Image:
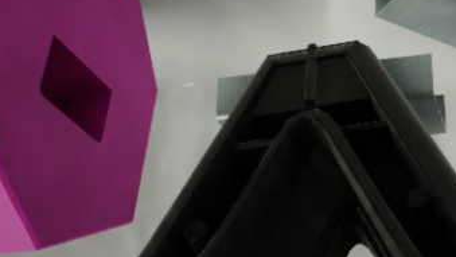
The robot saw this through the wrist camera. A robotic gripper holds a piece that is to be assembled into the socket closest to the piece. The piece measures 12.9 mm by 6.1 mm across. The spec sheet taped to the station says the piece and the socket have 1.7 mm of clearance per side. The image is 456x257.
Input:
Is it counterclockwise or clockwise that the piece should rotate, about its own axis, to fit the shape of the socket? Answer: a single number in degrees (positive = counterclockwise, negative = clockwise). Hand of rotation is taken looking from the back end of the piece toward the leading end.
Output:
-4.6
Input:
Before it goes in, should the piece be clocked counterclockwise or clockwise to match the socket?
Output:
clockwise
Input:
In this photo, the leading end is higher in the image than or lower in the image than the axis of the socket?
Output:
lower
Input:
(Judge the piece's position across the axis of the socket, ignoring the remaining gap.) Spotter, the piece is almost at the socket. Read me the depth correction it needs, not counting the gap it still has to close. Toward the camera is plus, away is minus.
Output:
-2.4 mm
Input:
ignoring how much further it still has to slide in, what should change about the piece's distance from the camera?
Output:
make it farther
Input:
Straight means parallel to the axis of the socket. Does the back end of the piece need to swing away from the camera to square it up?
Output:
No
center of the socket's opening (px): (77, 91)
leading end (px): (233, 118)
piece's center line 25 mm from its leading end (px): (411, 98)
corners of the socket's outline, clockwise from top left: (53, 34), (112, 91), (100, 145), (38, 92)
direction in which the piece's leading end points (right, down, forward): [-0.99, 0.11, 0.12]
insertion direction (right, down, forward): [-0.97, 0.08, 0.21]
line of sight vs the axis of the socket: 57.8°
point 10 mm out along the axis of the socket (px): (140, 85)
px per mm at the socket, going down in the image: 6.8
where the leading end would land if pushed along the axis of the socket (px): (72, 132)
